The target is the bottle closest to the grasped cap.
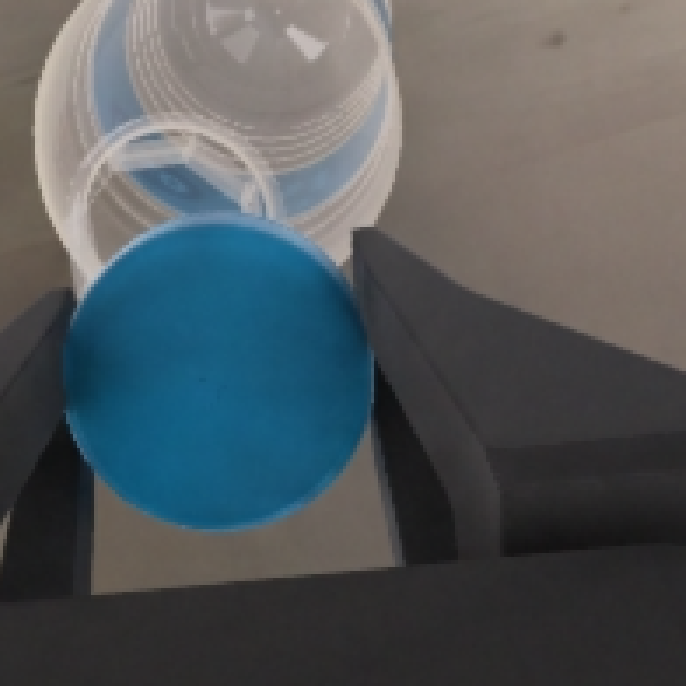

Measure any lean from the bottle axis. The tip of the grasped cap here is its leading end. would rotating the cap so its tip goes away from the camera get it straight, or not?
no
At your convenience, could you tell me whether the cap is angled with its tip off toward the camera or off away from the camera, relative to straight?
Away
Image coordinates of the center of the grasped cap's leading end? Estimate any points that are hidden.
(222, 357)
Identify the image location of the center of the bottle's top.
(162, 250)
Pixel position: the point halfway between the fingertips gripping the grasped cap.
(217, 306)
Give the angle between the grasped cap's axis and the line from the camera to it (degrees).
10.7°
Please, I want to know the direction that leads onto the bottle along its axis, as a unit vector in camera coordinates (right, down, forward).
[0.11, -0.35, 0.93]
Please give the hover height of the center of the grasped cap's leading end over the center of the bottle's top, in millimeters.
33.0 mm
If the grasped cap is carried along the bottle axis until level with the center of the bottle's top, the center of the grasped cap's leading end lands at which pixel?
(247, 266)
